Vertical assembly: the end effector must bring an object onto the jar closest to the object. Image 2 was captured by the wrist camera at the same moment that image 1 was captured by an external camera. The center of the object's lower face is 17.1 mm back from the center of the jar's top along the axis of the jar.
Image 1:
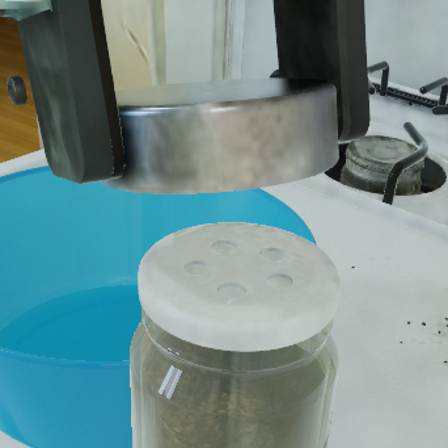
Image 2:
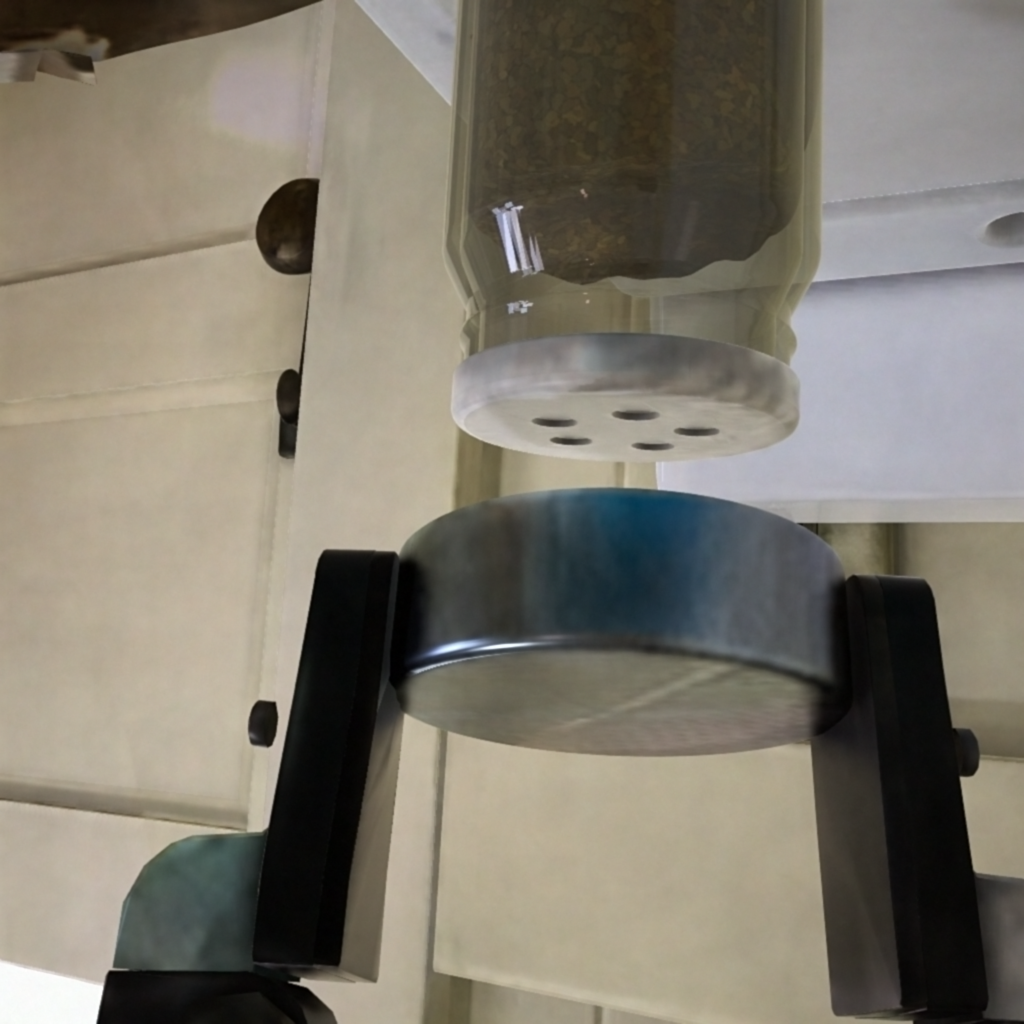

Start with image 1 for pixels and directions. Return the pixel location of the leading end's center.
[219, 167]
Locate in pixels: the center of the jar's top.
[241, 267]
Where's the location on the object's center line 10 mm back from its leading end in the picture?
[214, 112]
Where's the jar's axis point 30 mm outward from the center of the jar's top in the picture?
[250, 116]
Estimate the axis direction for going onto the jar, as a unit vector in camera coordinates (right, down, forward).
[-0.10, 0.84, 0.53]
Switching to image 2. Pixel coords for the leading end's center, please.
[616, 576]
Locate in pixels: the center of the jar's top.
[621, 431]
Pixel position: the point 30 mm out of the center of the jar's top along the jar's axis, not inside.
[612, 702]
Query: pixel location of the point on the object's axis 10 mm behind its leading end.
[613, 672]
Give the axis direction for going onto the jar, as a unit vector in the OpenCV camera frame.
[0.05, -0.99, 0.14]
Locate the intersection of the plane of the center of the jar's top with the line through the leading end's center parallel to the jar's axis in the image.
[622, 413]
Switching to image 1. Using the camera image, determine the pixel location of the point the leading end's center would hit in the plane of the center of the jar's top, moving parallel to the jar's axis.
[216, 246]
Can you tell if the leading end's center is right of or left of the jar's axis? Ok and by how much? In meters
left, 0.0050 m
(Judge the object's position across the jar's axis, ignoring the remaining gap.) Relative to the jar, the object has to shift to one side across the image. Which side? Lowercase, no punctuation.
right
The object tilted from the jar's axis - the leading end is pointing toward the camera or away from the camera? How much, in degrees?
toward, 13°
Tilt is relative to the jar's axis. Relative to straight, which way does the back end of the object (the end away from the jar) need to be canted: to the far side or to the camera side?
Camera side
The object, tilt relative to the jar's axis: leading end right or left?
right
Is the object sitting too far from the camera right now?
Yes
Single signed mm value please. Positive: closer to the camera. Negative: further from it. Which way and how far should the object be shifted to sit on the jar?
7.2
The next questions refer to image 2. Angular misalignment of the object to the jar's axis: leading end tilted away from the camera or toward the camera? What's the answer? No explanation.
away
